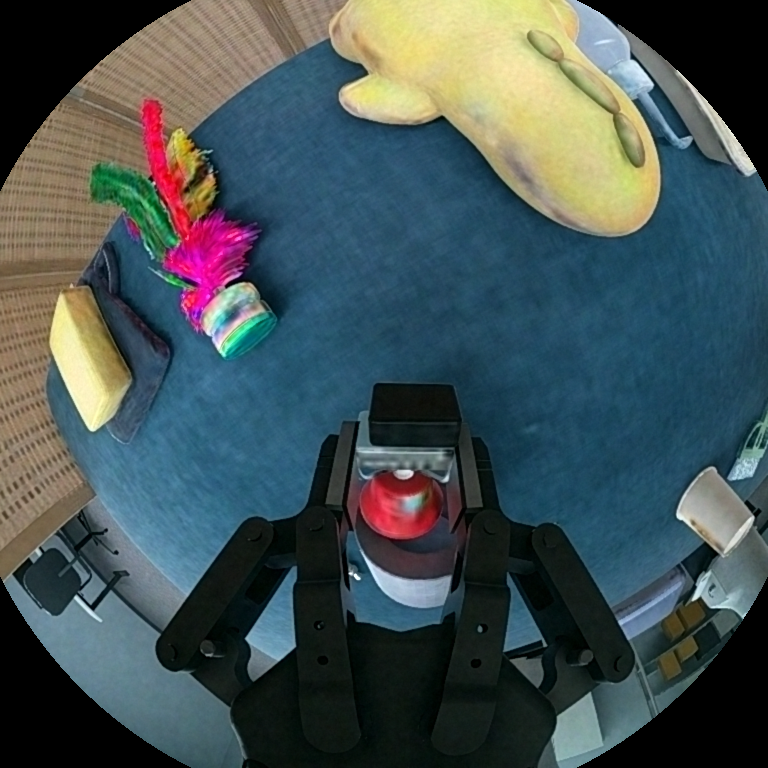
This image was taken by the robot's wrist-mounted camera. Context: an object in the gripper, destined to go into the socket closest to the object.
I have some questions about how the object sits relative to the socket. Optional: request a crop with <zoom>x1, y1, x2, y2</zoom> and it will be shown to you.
<zoom>290, 340, 560, 610</zoom>
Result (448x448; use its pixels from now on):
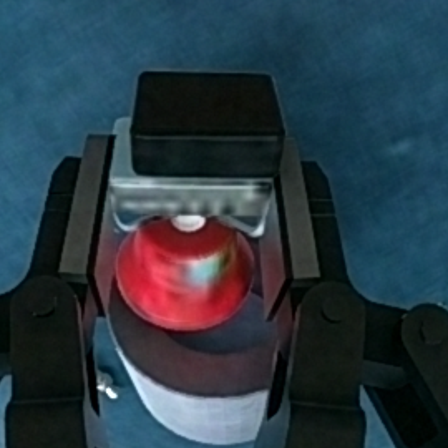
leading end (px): [184, 274]
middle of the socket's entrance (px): [221, 291]
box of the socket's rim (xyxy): [151, 237, 291, 354]
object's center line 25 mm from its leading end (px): [187, 221]
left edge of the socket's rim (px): [151, 299]
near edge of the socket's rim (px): [230, 354]
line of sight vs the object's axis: 33°
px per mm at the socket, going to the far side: 2.9
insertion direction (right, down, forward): [0.13, 0.83, 0.54]
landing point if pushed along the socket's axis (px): [185, 278]
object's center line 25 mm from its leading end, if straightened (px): [176, 221]

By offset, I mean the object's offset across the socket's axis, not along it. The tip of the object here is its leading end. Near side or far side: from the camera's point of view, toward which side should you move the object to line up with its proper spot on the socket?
Near side

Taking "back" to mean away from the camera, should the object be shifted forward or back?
forward

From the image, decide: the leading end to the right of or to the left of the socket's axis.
left

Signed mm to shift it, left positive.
-9.8 mm

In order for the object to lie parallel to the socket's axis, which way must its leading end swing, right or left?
right

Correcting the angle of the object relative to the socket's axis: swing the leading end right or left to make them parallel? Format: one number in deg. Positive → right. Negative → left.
+7

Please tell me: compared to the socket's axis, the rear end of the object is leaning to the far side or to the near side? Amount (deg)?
1° to the near side

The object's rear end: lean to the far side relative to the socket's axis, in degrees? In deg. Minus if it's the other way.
-1
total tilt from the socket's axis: 7°
